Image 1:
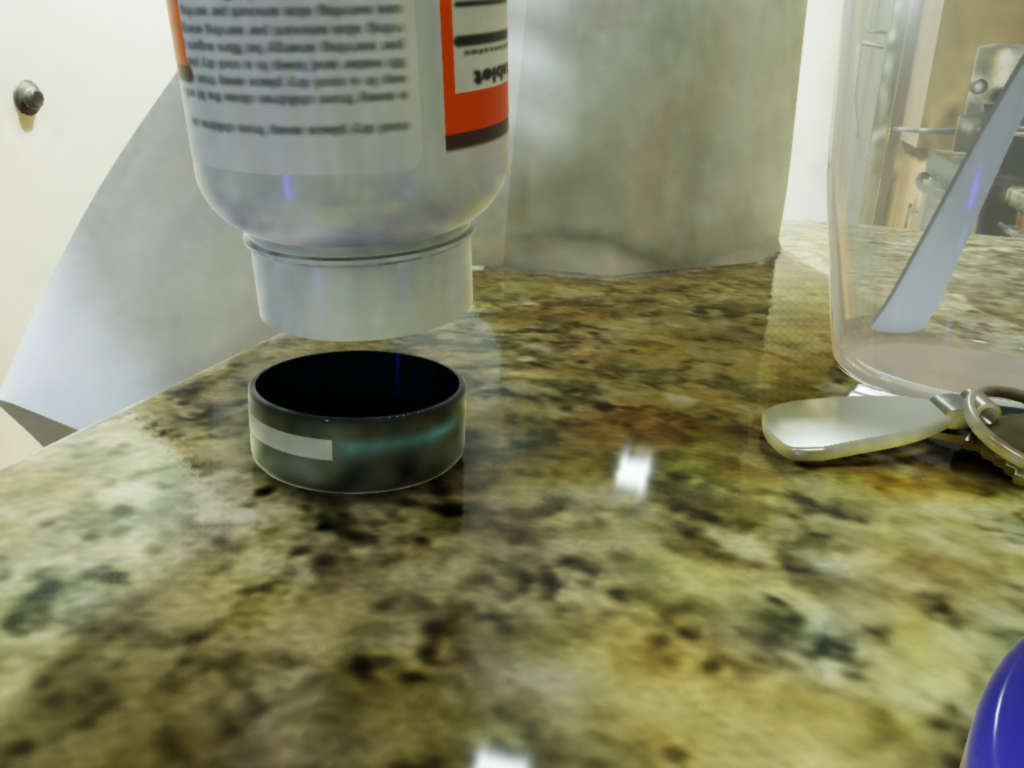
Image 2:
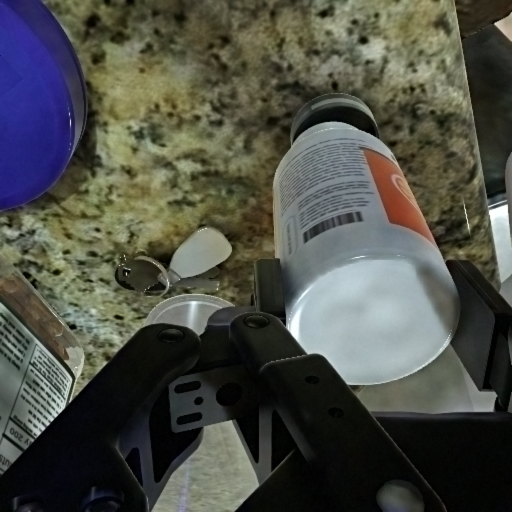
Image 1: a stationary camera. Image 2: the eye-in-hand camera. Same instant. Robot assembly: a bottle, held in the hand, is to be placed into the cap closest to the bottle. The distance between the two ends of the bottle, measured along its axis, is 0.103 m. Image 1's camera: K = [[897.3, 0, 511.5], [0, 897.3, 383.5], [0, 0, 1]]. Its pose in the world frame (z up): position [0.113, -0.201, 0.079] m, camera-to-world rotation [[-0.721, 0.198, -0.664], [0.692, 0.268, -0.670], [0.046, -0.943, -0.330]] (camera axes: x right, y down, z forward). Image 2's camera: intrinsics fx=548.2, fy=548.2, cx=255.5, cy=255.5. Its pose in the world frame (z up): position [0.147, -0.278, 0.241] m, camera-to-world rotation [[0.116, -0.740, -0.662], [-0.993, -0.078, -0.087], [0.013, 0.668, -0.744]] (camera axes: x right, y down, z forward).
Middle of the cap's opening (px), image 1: (359, 380)
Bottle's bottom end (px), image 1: (367, 301)
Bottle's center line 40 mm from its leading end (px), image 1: (346, 59)
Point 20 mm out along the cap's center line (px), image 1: (358, 275)
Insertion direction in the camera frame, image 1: [-0.05, 0.94, 0.33]
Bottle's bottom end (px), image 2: (330, 162)
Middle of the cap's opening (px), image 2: (335, 146)
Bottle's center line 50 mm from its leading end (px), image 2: (345, 224)
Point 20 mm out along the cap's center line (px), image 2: (341, 171)
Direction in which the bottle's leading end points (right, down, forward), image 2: [0.00, -0.58, 0.82]
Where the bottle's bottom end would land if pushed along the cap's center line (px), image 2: (325, 143)
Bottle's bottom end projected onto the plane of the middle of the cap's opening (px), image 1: (368, 389)
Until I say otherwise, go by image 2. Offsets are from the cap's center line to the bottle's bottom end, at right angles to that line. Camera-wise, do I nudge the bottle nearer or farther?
farther
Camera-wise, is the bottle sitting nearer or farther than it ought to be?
nearer
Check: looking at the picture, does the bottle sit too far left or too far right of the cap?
Too far left
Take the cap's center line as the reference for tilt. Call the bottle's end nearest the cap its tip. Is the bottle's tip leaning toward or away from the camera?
It's leaning away from the camera.
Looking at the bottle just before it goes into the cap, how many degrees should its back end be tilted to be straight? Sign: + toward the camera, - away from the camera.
-7°
